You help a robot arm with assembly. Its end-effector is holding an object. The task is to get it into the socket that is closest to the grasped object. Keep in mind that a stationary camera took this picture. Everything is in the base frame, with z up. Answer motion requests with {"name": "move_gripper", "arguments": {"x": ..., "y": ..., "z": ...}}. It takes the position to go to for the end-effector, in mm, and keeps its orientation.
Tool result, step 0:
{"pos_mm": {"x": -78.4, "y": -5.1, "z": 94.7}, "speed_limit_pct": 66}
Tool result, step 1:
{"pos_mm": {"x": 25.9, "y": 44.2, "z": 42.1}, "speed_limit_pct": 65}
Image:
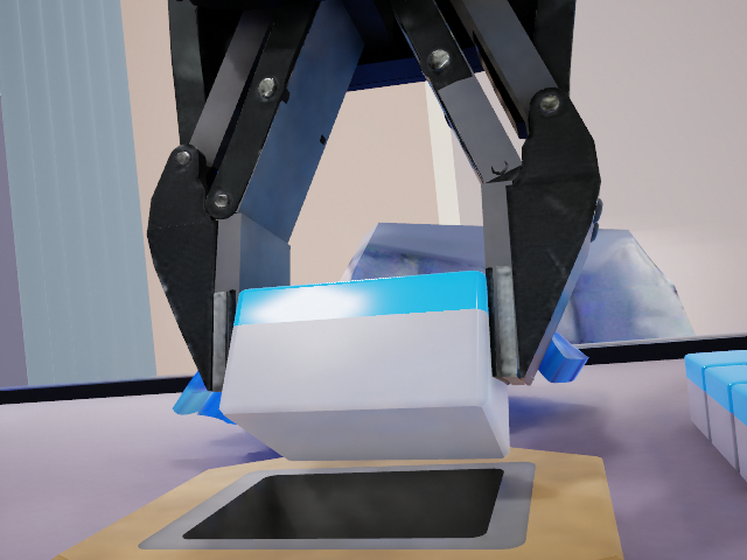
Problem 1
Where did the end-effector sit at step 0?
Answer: {"x": -78.4, "y": -5.1, "z": 94.7}
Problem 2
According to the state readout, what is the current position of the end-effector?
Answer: {"x": 25.9, "y": 44.2, "z": 42.1}
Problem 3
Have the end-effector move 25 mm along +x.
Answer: {"name": "move_gripper", "arguments": {"x": 50.9, "y": 44.2, "z": 42.1}}
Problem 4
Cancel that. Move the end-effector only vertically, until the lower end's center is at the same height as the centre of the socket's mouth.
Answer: {"name": "move_gripper", "arguments": {"x": 25.9, "y": 44.2, "z": 30.3}}
